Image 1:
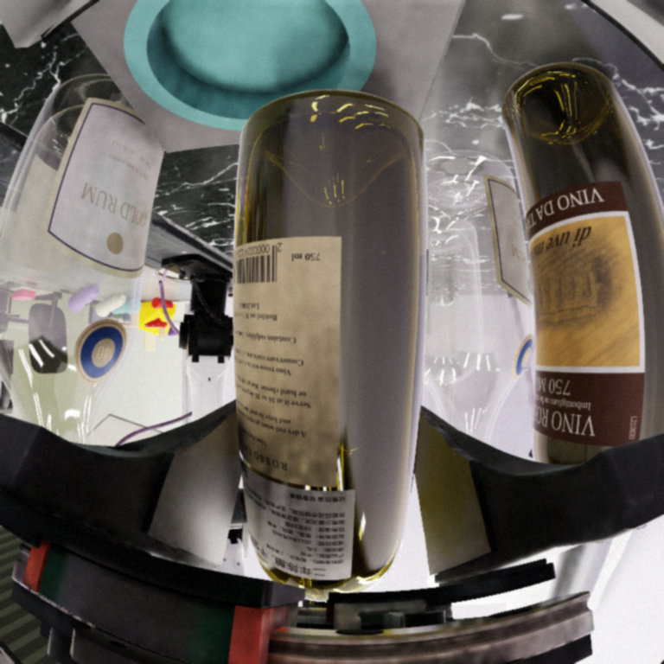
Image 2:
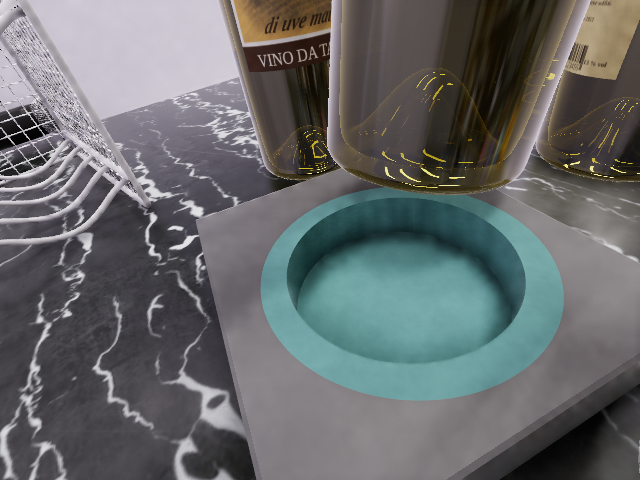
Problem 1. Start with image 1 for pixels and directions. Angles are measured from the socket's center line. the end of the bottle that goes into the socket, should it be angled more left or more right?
right
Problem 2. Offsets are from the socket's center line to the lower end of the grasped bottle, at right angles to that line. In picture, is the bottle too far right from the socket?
Yes
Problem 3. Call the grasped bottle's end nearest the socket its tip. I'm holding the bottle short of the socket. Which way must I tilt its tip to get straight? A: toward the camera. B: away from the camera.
B
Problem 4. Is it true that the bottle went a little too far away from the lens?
Yes
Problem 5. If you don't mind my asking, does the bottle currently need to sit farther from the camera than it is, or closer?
closer
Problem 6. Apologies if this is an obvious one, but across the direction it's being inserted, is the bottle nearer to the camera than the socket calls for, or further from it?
further
